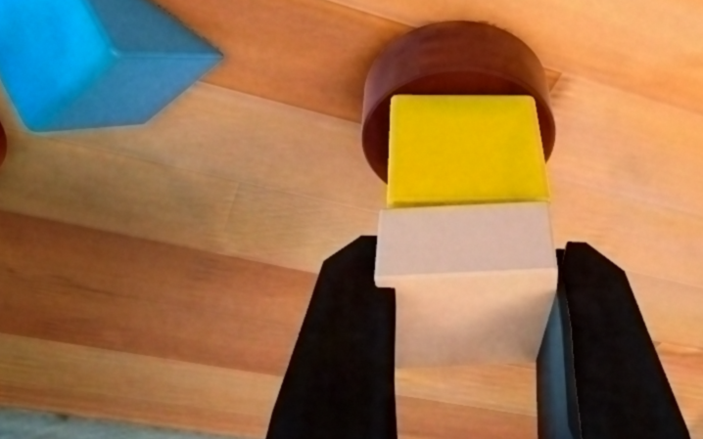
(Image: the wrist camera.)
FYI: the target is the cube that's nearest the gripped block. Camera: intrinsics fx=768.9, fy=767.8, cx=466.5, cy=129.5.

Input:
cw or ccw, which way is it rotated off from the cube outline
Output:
ccw
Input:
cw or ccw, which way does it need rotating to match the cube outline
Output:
cw
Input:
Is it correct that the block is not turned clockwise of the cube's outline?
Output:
Yes
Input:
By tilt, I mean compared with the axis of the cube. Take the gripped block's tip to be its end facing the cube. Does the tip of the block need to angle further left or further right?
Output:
Further left
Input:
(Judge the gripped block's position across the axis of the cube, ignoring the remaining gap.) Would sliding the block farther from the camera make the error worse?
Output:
No
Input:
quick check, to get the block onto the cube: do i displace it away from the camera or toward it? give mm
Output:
away from the camera, 1.9 mm
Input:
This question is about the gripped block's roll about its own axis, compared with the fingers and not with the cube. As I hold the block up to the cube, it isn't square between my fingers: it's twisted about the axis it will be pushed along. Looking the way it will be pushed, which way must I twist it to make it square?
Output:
Clockwise
